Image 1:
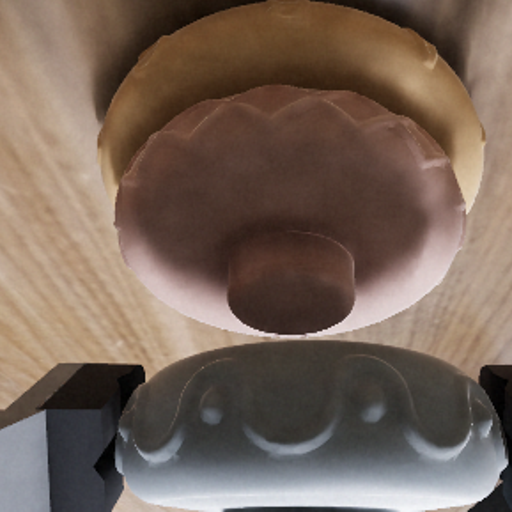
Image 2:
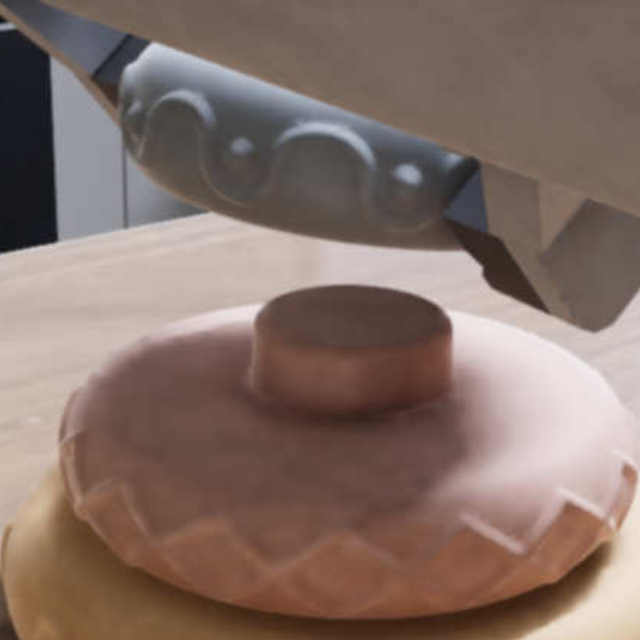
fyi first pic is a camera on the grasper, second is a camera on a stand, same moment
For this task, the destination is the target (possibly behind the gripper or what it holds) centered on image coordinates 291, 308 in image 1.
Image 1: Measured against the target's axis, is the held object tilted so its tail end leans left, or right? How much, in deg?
0.8° left

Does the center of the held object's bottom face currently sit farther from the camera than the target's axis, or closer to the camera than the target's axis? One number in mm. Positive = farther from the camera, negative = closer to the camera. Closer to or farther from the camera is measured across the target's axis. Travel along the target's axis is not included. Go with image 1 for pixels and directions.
+1.9

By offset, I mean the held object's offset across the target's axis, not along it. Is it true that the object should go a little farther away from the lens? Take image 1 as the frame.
No

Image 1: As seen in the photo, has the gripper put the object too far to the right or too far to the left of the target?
It has put it too far to the right.

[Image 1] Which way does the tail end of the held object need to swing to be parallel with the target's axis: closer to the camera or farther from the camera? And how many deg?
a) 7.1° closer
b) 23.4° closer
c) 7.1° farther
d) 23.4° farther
a

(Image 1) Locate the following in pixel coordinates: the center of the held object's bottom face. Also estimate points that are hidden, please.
(309, 386)

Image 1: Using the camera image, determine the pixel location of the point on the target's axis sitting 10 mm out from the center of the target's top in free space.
(291, 357)

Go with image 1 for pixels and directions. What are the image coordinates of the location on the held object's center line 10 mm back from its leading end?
(310, 450)

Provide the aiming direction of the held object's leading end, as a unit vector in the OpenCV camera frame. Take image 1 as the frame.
[0.00, -0.78, 0.63]

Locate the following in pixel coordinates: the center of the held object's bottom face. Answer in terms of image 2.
(353, 197)

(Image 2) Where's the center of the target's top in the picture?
(353, 313)

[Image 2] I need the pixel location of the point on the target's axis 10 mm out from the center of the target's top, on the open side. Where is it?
(356, 239)

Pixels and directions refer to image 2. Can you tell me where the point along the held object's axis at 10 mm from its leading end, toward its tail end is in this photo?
(363, 120)

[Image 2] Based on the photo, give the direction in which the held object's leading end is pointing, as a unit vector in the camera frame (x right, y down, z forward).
[-0.14, 0.93, 0.34]

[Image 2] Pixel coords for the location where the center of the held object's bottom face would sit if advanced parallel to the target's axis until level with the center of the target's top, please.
(349, 304)

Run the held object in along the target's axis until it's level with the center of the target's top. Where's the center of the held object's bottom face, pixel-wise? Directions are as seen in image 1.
(307, 312)
